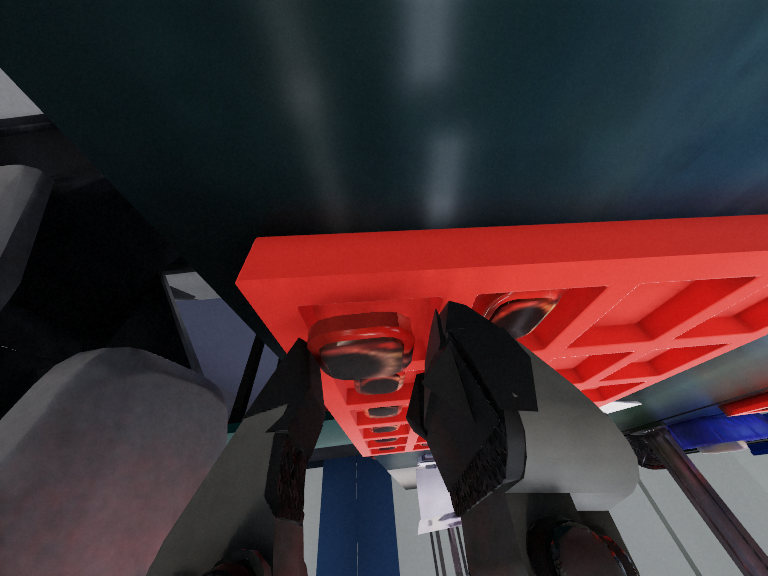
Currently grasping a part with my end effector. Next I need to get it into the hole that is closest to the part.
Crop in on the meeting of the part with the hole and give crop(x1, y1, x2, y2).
crop(110, 126, 560, 576)
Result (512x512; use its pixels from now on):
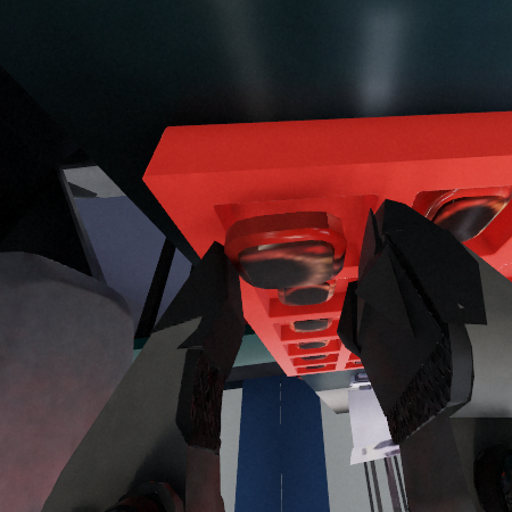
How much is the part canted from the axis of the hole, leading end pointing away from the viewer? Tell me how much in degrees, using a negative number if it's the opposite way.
-4
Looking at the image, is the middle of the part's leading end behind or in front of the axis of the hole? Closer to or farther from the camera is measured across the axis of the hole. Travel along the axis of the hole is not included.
in front
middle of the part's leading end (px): (288, 240)
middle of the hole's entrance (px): (302, 242)
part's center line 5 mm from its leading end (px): (289, 255)
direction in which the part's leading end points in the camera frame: [-0.10, -0.79, 0.61]
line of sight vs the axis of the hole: 60°
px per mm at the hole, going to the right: 2.6
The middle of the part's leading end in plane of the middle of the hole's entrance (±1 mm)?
no
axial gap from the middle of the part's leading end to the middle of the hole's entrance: 8.6 mm
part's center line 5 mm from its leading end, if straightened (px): (289, 255)
